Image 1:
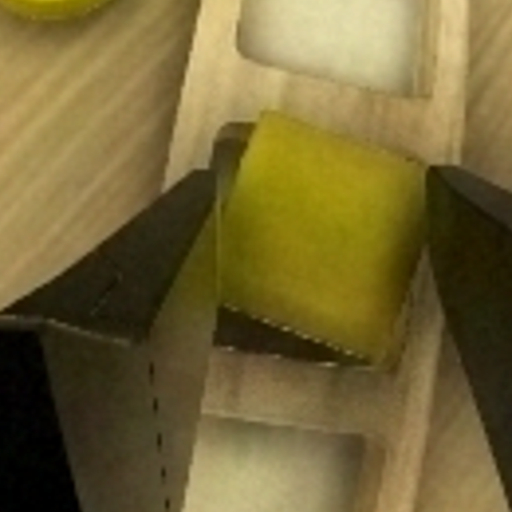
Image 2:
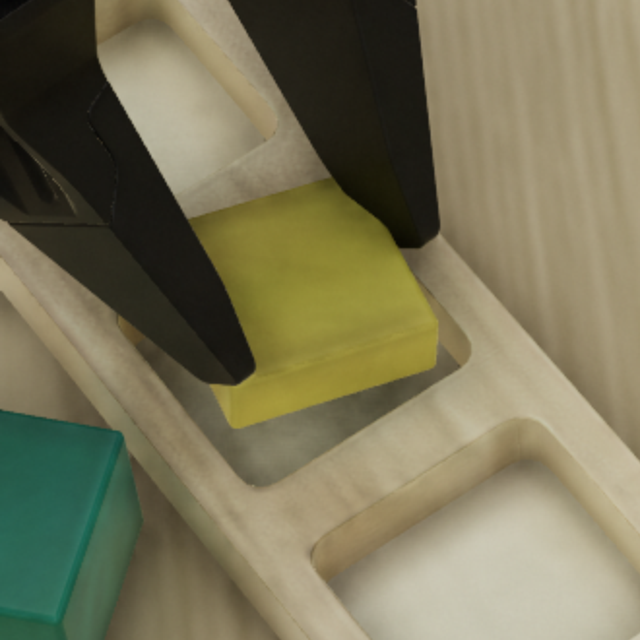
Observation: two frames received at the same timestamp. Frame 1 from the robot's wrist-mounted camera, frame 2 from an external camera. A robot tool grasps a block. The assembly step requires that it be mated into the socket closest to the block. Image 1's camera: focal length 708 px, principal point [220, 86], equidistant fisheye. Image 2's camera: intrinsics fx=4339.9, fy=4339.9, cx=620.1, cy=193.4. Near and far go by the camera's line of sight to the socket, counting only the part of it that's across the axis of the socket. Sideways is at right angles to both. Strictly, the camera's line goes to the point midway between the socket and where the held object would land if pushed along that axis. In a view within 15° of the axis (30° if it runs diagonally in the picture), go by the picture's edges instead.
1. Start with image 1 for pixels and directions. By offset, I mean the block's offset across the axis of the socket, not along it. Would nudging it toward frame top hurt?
Yes
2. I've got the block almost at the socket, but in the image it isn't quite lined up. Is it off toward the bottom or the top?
top
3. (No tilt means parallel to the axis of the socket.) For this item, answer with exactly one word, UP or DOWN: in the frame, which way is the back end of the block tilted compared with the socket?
UP
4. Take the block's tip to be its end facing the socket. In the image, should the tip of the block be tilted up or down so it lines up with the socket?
up
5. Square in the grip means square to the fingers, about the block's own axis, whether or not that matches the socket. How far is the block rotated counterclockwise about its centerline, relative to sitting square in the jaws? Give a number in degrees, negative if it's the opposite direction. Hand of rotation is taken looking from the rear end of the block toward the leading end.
-22
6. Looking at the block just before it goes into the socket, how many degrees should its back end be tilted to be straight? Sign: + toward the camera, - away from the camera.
-7°
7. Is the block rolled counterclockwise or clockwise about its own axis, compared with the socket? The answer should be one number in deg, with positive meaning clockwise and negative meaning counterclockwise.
12
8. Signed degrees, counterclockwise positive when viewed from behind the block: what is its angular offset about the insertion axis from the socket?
-12
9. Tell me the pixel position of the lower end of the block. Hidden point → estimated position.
[315, 240]
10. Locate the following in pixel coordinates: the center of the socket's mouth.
[310, 247]
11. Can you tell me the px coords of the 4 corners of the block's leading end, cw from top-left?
[261, 123], [431, 187], [370, 360], [191, 292]
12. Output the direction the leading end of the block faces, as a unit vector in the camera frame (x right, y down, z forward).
[0.03, 0.33, 0.94]
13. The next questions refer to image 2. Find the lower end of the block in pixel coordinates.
[294, 321]
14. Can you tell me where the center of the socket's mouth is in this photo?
[293, 332]
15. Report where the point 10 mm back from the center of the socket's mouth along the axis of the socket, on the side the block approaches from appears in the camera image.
[287, 294]
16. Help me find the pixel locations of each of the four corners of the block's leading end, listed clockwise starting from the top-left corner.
[152, 274], [354, 214], [438, 370], [232, 434]
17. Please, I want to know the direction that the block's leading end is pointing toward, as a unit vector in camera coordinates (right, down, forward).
[-0.07, 0.65, 0.75]
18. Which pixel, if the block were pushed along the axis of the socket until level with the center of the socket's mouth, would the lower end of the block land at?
[296, 335]
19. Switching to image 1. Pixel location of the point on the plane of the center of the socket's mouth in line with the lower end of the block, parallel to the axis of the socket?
[310, 242]
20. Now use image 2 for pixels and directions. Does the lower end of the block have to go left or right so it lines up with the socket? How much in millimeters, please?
Left, 0.4 mm
